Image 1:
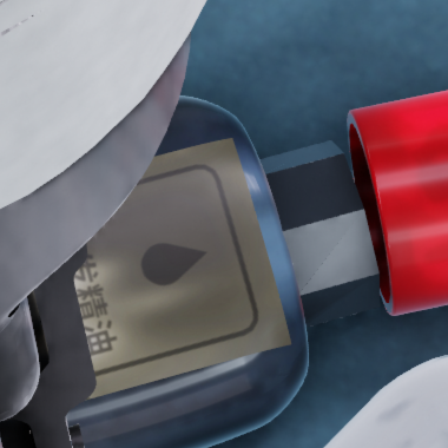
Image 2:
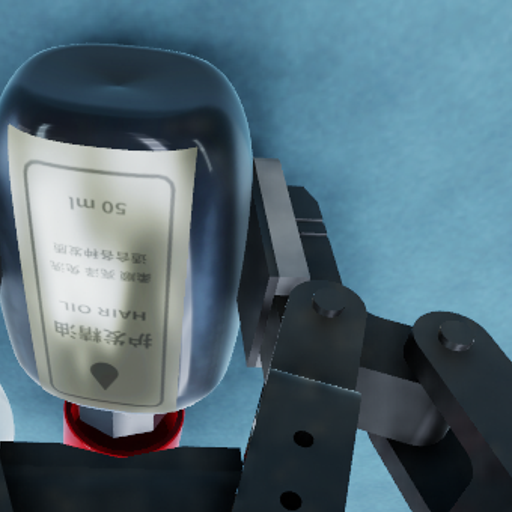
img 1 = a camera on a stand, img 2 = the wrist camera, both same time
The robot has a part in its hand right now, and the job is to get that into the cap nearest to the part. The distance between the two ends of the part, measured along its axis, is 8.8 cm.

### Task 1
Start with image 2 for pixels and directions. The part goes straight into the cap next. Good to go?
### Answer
No. Swing the part's tail end 4.2° to the right, pivoting on its leading end. Shift the part 1.8 mm nearer to the camera. Then push it straight in.
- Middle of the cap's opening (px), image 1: (369, 213)
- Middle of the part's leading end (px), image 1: (355, 223)
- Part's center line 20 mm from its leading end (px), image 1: (227, 258)
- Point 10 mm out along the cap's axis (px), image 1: (304, 226)
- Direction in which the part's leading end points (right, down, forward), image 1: [0.96, -0.26, 0.13]
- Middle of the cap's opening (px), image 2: (124, 407)
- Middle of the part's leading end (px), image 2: (123, 396)
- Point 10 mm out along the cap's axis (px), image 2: (127, 382)
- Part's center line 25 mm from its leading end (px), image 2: (122, 331)
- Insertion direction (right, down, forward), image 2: [-0.09, 0.67, 0.74]
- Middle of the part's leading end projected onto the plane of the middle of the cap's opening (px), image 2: (122, 401)
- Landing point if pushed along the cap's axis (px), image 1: (370, 220)
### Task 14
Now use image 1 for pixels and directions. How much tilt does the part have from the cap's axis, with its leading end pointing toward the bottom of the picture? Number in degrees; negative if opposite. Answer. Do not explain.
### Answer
-3.7
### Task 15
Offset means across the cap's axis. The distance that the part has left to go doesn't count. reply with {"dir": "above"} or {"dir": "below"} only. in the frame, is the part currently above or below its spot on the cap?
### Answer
{"dir": "below"}
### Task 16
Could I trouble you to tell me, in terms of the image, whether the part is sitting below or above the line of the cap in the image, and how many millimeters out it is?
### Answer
Below, 1.0 mm
